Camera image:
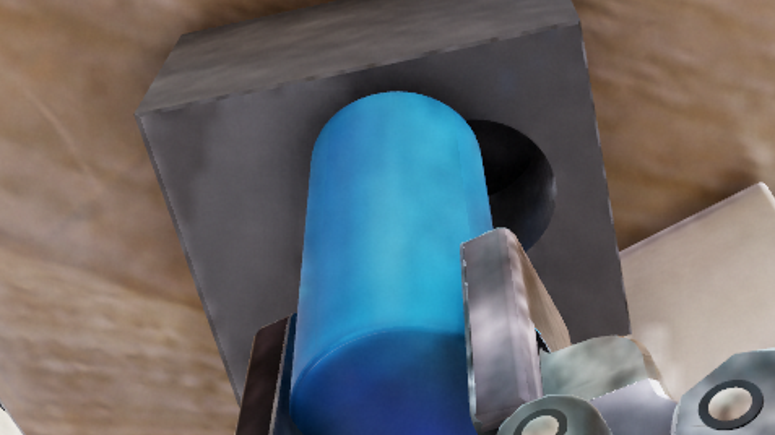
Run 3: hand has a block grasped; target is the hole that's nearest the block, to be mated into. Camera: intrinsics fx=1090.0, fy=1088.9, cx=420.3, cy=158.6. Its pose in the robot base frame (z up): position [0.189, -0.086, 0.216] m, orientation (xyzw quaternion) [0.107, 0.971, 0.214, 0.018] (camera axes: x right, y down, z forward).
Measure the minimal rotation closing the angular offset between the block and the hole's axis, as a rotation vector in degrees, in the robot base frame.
[7, 0, 0]
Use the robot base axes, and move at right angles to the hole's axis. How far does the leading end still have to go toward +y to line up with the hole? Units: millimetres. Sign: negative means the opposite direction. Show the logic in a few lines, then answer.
Move to the right ≈ 12.8 mm, along [-0.99, 0.17, 0.00]
Move further from the camera ≈ 8.0 mm, along [0.17, 0.99, 0.00]
y: 12.8 × 0.17 + 8.0 × 0.99 = 10.1 mm
Answer: 10.1
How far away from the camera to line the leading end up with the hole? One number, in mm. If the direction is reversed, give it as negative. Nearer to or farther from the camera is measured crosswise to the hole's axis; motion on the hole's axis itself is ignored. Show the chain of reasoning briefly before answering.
Leading end at [396, 164], hole at [471, 197]
Gap along the axis ≈ 2.1 mm
Pushed straight in, it lands at [396, 159]
Its miss has a component of 41.3 px nearer to the camera
Scale that way ≈ 5.13 px/mm
Offset = 41.3 / 5.13 = 8.1 mm
Answer: 8.1
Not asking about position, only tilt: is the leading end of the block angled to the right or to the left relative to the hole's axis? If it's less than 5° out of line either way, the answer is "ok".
ok
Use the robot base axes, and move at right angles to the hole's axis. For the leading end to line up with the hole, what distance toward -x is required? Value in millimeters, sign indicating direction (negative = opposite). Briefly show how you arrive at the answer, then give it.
Move to the right ≈ 12.8 mm, along [-0.99, 0.17, 0.00]
Move further from the camera ≈ 8.0 mm, along [0.17, 0.99, 0.00]
x: 12.8 × -0.99 + 8.0 × 0.17 = -11.3 mm
Answer: 11.3
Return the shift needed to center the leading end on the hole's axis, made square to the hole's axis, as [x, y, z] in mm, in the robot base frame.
[-11.3, 10.1, 0.0]
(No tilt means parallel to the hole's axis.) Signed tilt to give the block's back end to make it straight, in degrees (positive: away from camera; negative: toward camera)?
-7°
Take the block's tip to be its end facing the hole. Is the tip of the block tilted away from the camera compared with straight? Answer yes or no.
no
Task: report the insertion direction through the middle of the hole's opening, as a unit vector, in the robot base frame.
[0.00, 0.00, -1.00]
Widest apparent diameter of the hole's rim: 169 px
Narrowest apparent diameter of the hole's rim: 150 px
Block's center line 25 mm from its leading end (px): [399, 251]
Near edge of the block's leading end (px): [391, 89]
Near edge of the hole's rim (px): [469, 119]
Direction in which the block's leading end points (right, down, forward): [-0.04, -0.52, 0.85]
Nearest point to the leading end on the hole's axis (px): [472, 202]
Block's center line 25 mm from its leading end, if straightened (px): [394, 234]
